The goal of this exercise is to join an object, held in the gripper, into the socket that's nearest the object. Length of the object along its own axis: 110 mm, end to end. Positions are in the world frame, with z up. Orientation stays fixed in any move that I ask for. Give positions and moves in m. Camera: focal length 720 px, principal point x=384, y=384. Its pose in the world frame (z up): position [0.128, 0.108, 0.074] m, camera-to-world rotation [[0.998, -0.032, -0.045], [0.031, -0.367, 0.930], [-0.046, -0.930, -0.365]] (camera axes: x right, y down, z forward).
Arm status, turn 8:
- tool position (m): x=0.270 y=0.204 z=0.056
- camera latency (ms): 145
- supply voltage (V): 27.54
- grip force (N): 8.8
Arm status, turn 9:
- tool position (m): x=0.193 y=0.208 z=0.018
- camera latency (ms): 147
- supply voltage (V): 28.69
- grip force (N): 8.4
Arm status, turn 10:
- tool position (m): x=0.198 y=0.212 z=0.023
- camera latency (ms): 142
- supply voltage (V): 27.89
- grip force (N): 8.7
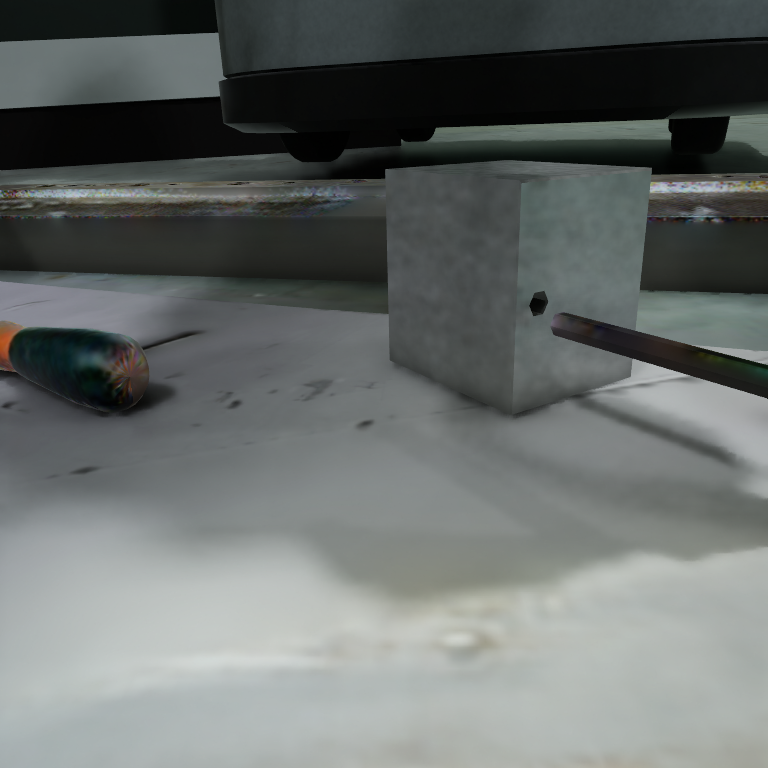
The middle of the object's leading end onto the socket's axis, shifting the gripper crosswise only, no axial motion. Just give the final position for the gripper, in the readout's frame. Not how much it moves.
x=0.198 y=0.212 z=0.026
